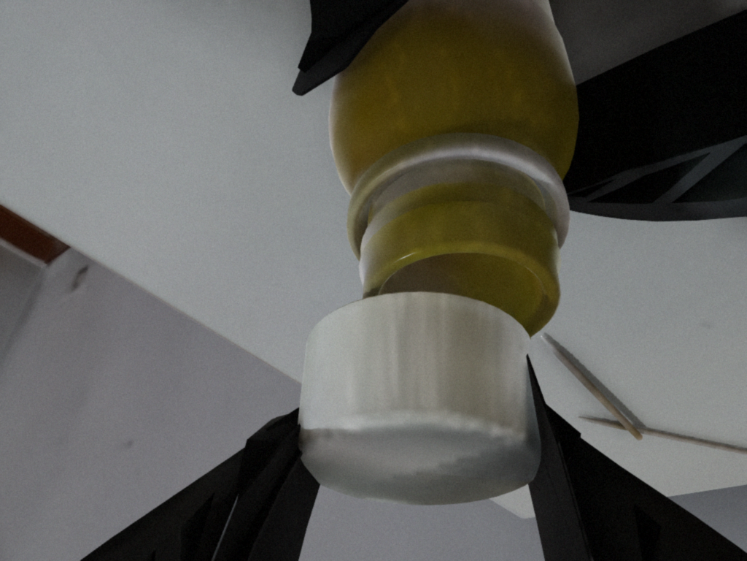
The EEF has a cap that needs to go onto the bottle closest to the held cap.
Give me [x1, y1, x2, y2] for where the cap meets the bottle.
[170, 151, 580, 561]
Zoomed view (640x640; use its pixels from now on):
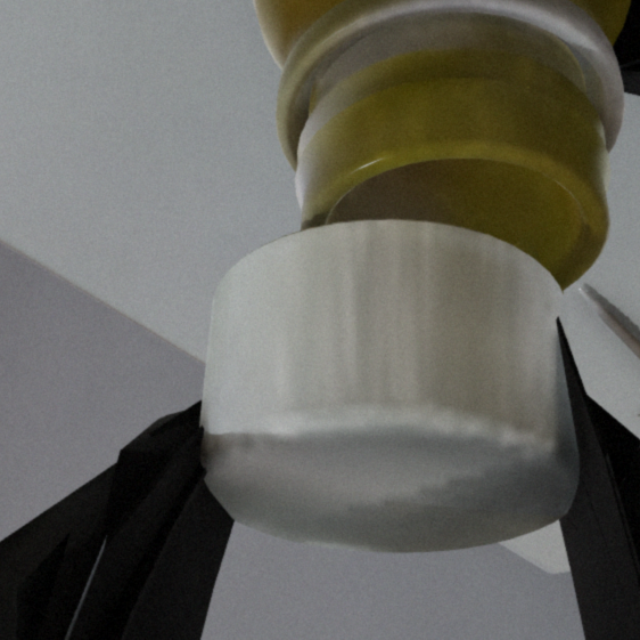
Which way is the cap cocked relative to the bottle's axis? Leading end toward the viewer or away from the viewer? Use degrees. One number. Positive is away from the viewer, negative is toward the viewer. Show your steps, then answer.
Leading end at [386, 317]
10 mm back along its center line: [387, 422]
If it were straight, that would be at [386, 421]
The difference has a component of 1.2 px away from the viewer
At about 5.14 px/mm, that's 1.2 / 5.14 = 0.2 mm
Its rear end leans asin(0.2 / 10) = 1° that way, so its leading end points toward the viewer
Answer: -1
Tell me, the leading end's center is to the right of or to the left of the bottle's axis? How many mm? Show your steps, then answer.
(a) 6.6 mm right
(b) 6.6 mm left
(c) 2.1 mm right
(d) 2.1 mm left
Leading end at [386, 317], bottle at [460, 253]
Gap along the axis ≈ 2.0 mm
Pushed straight on, it lands at [386, 298]
Its miss has a component of 75.3 px to the left
Scale that way ≈ 11.4 px/mm
Offset = 75.3 / 11.4 = 6.6 mm
Answer: b
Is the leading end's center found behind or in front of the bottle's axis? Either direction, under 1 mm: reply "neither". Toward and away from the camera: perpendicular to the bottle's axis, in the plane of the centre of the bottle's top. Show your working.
Leading end at [386, 317], bottle at [460, 253]
Gap along the axis ≈ 2.0 mm
Pushed straight on, it lands at [386, 298]
Its miss has a component of 43.8 px away from the viewer
Scale that way ≈ 6.24 px/mm
Offset = 43.8 / 6.24 = 7.0 mm
Answer: behind
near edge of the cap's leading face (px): [377, 216]
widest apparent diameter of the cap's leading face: 351 px
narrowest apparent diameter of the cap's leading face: 176 px
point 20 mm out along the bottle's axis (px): [474, 483]
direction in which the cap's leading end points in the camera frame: [0.04, -0.80, 0.59]
